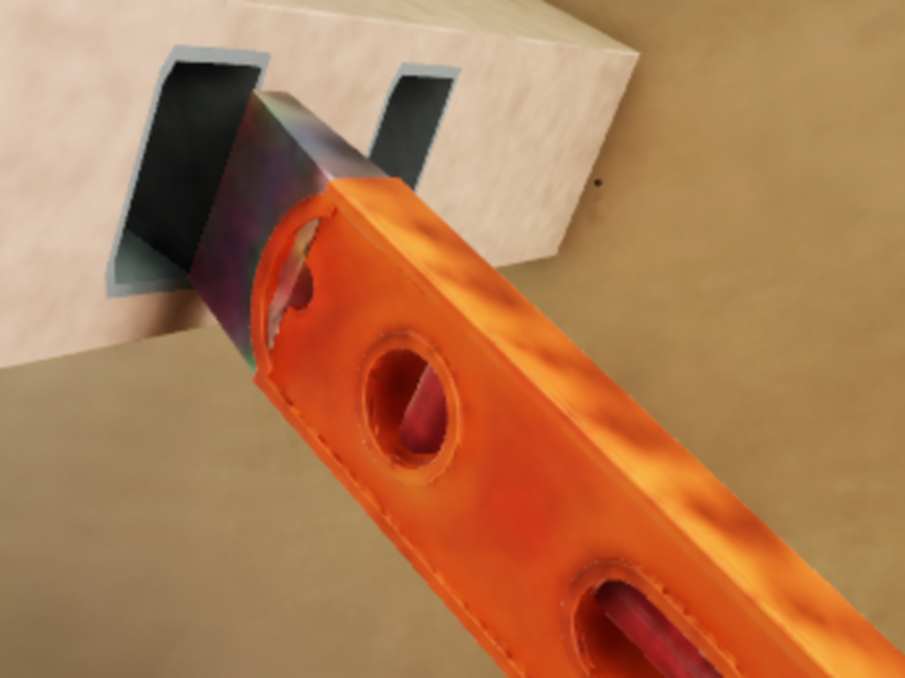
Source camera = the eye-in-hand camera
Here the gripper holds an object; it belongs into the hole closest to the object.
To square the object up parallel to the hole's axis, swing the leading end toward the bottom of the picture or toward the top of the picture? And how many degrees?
Down, 9 degrees

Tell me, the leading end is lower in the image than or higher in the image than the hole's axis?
Higher

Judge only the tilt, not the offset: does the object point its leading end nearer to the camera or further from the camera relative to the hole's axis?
Further

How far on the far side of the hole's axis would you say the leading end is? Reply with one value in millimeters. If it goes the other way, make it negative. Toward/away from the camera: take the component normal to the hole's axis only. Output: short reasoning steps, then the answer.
Leading end at [234, 184], hole at [185, 176]
Gap along the axis ≈ 4.8 mm
Pushed straight in, it lands at [215, 171]
Its miss has a component of 20.8 px further from the camera
Scale that way ≈ 3.93 px/mm
Offset = 20.8 / 3.93 = 5.3 mm
Answer: 5.3
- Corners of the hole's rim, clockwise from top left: [169, 59], [262, 65], [199, 275], [106, 289]
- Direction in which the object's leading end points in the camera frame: [-0.71, -0.60, 0.37]
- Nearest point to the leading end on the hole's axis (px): [204, 189]
